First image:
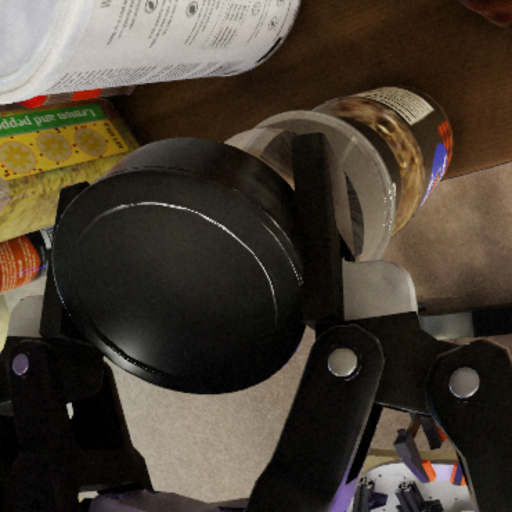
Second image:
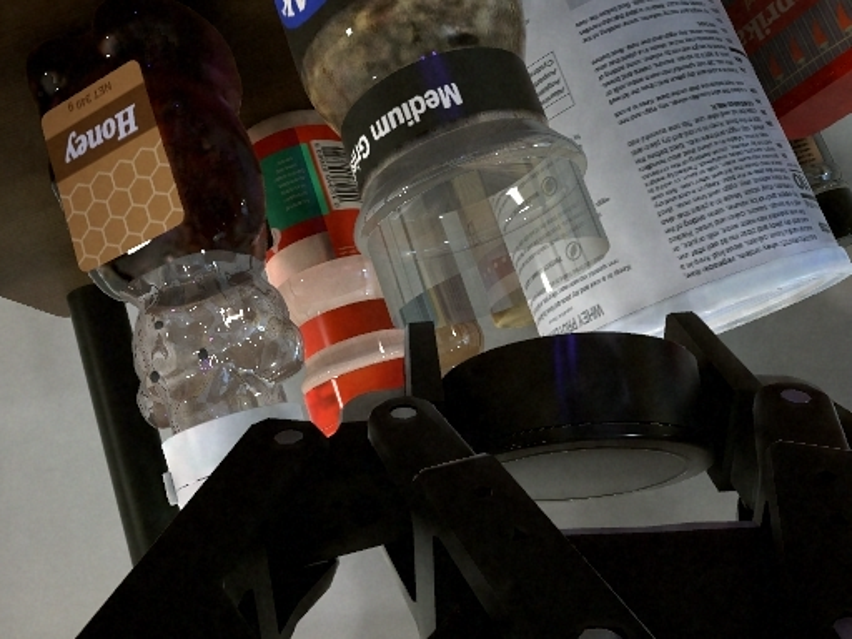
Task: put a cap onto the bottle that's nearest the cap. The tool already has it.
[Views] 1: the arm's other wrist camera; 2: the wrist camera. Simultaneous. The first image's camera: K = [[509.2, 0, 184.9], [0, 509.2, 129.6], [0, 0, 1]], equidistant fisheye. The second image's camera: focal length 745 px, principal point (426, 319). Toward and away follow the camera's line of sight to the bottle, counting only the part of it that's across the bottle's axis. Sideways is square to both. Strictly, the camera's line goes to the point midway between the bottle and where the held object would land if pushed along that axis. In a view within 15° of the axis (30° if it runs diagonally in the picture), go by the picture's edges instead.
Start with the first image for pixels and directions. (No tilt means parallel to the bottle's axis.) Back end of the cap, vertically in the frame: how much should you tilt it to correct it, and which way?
17°, up

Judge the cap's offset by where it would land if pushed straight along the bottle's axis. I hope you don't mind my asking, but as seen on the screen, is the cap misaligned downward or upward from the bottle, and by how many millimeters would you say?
Upward, 3.1 mm

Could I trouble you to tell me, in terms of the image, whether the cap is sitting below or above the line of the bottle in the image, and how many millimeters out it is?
Above, 3.1 mm

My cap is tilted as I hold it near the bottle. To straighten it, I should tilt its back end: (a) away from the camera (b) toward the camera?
a

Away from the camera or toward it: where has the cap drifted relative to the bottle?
Away from it
